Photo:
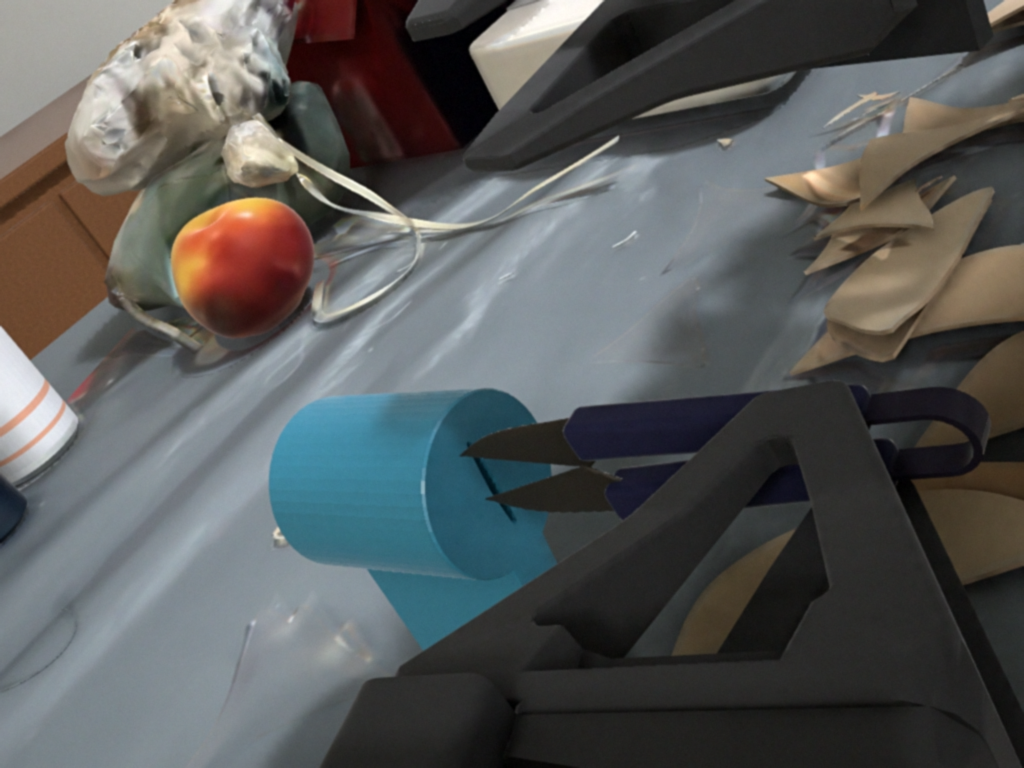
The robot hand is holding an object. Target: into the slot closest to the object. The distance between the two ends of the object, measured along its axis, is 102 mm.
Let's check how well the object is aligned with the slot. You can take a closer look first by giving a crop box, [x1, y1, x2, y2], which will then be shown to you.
[270, 250, 770, 750]
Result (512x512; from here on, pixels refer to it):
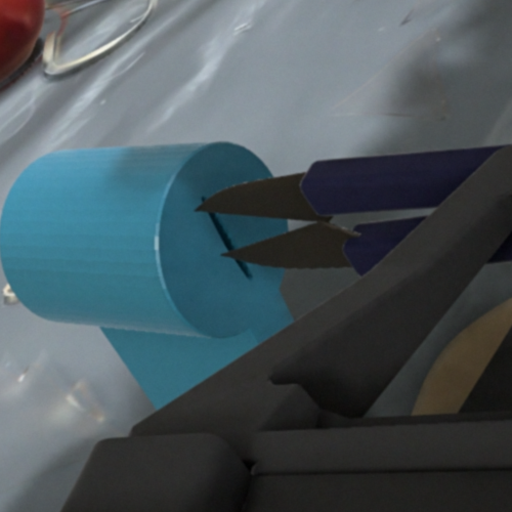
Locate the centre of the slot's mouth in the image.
x=227, y=239
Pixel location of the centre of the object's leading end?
x=206, y=232
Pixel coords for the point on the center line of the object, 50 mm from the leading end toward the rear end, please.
x=417, y=213
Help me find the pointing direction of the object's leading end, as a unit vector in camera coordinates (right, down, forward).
[-0.74, 0.12, 0.67]
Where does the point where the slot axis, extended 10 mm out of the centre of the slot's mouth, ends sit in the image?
x=264, y=240
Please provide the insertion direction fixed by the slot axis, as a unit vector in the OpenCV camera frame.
[-0.75, 0.04, 0.66]
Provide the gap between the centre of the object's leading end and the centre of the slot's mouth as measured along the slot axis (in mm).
2.3 mm
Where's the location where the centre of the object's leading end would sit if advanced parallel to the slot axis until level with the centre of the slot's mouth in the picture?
x=198, y=232
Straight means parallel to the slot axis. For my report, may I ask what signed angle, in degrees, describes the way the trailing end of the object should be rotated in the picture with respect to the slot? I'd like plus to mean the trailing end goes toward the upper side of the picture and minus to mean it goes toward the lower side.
-4°
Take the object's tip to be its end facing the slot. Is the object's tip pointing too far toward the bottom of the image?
Yes
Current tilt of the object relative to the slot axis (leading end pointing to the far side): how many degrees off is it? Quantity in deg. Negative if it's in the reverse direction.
+1
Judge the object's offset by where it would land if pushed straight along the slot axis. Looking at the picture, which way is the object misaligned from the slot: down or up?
Up
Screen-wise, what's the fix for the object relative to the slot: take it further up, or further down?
Take it further down on the screen.
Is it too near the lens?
Yes
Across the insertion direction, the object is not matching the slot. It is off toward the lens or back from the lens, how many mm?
Toward the lens, 8.7 mm.
